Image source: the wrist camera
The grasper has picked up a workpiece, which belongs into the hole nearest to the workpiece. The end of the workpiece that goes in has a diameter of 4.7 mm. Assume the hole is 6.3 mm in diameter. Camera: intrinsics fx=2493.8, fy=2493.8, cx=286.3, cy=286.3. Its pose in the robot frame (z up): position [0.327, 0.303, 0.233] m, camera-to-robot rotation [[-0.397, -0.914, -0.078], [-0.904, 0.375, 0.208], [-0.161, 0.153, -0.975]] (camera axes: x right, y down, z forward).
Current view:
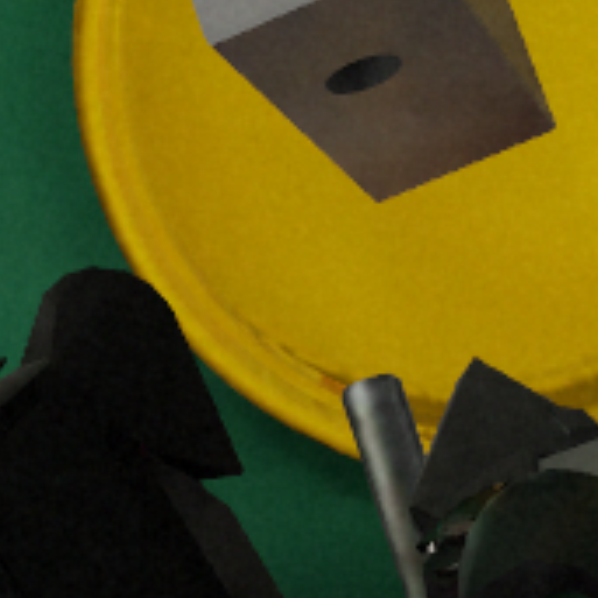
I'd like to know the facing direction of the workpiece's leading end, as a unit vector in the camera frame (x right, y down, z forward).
[-0.31, -0.93, 0.19]
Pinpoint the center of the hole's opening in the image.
(363, 74)
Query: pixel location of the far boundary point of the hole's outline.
(368, 89)
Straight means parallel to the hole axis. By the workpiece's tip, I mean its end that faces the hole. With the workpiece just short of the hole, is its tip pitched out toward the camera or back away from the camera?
Out toward the camera
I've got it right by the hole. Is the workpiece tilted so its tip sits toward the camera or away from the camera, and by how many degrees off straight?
Tip toward the camera, 7°
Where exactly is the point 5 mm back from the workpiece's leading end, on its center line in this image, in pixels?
(388, 443)
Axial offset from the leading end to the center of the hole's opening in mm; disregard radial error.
23.1 mm
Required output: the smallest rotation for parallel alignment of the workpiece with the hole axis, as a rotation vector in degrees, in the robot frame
[1, 7, 2]
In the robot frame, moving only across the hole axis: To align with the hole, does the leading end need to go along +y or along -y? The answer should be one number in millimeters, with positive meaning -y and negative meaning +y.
7.8
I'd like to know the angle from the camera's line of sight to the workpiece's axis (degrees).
82°
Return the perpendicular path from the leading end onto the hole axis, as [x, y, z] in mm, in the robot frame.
[0.3, -7.8, 0.8]
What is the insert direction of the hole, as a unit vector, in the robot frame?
[0.92, 0.00, -0.39]
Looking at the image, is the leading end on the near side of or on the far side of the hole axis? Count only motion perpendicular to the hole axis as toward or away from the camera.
far side
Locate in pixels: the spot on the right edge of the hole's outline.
(402, 60)
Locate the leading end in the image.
(368, 381)
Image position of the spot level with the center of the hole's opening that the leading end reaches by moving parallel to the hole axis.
(277, 116)
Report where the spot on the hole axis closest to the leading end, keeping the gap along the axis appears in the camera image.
(458, 341)
